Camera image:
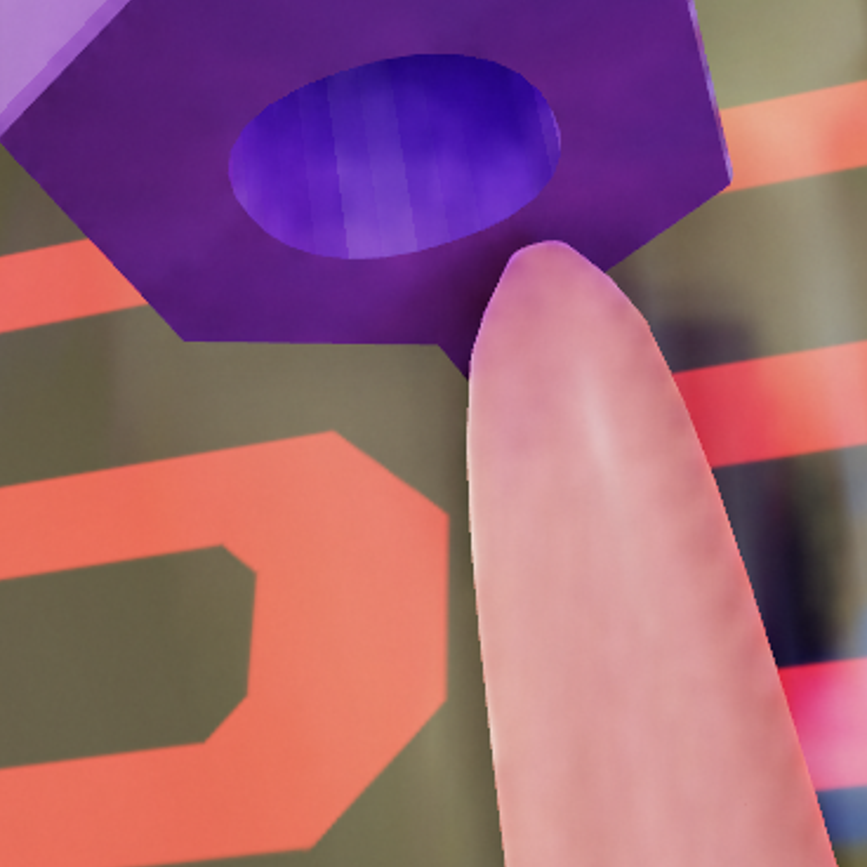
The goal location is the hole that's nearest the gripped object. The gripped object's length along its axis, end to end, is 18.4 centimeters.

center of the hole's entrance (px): [398, 164]
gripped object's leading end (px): [541, 258]
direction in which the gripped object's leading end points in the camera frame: [-0.21, -0.89, 0.41]
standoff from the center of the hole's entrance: 2 mm
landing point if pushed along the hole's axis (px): [531, 209]
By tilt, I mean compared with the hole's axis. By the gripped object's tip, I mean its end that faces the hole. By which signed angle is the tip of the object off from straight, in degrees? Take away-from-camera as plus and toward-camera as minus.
-5.6°
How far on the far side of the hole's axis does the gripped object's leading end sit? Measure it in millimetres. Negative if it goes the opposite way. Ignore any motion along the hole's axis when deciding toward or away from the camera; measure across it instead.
4
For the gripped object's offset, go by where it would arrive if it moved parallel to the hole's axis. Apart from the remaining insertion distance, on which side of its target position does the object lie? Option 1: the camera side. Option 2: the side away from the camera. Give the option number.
2
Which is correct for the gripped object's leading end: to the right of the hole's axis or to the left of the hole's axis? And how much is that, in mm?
5 mm right
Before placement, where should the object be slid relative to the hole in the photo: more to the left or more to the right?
It should be slid more to the left.
